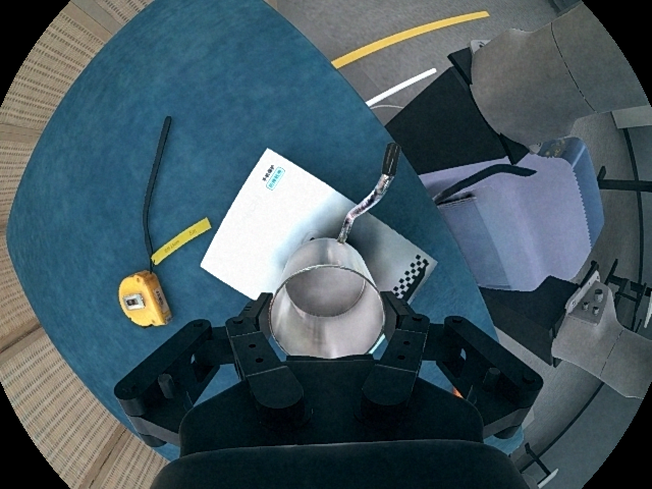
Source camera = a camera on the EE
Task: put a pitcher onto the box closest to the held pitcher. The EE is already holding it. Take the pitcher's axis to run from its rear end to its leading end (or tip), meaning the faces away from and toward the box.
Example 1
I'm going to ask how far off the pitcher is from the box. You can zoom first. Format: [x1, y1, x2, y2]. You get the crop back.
[160, 80, 560, 480]
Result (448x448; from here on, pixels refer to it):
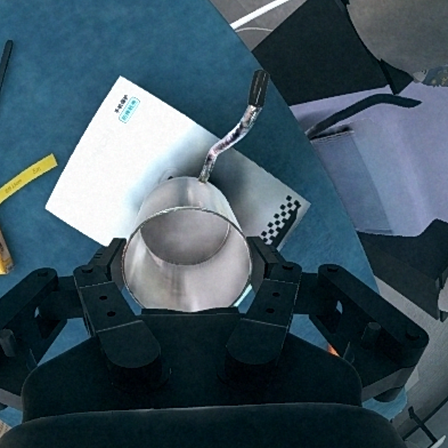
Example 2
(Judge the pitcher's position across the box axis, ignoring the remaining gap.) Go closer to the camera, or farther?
Closer.
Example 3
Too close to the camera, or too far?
Too far.
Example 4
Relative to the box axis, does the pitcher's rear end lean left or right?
Left
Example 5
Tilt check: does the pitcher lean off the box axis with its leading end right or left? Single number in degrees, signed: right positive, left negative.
3
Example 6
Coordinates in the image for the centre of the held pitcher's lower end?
[185, 222]
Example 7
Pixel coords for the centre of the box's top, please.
[181, 208]
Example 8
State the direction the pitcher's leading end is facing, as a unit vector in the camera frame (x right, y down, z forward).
[-0.01, -0.15, 0.99]
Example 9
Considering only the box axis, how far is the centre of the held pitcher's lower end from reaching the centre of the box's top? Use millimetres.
Can't tell exactly at this size: roughly 0 to 18 mm. A closer look would help.
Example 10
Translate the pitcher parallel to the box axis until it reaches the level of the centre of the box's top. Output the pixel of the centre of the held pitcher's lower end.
[184, 221]
